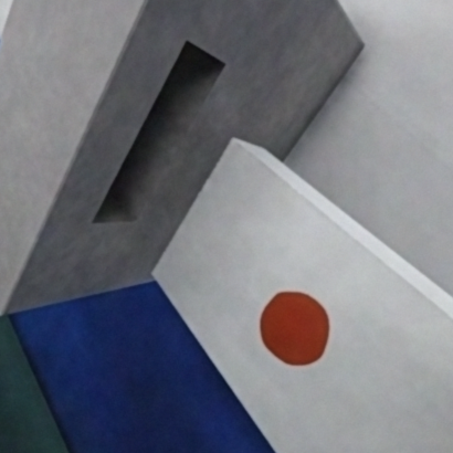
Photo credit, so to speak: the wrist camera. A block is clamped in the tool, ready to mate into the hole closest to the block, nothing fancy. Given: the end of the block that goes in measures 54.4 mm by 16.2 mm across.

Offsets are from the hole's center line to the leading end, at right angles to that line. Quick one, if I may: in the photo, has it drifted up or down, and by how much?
Down, 5.3 mm

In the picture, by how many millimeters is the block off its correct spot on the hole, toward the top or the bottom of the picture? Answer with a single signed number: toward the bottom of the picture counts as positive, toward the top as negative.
+5.3 mm

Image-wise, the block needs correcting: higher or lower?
Higher

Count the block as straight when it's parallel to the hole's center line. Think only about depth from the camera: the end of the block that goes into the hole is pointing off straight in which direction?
Away from the camera

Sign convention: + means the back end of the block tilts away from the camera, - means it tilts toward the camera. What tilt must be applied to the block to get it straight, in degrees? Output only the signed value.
+10

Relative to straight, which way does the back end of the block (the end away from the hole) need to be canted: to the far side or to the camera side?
Far side

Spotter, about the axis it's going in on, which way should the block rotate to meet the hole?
Clockwise

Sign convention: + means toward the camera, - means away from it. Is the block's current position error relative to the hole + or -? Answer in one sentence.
The error is -.

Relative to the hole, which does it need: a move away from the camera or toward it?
toward
